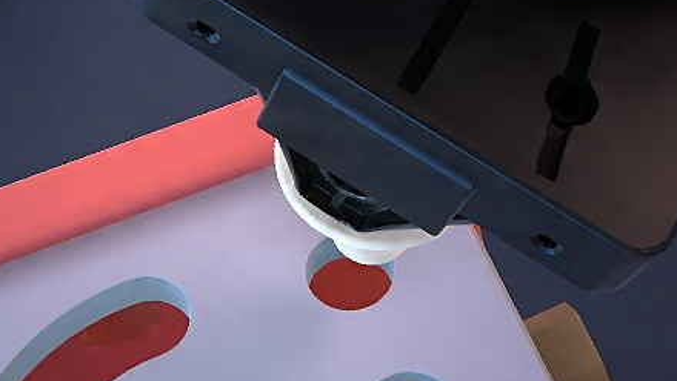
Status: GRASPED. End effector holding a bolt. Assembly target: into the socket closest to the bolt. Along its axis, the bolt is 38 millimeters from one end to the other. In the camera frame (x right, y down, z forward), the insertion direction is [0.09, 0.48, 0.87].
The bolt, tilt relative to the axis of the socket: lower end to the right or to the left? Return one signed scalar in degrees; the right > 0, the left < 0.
-5
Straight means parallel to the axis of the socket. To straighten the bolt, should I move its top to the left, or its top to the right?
Top to the left
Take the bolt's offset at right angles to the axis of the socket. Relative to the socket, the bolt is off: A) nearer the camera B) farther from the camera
A
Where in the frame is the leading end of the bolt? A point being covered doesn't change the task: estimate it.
(370, 233)
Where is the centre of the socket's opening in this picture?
(349, 270)
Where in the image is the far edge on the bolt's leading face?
(368, 199)
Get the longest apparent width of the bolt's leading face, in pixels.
78 px
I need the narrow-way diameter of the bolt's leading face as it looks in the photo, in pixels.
68 px
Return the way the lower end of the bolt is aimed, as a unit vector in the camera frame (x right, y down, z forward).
[0.00, 0.46, 0.89]
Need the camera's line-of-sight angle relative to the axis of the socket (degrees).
28°
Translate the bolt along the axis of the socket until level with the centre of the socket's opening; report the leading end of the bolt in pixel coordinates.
(373, 284)
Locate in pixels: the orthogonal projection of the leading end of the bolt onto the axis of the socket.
(346, 219)
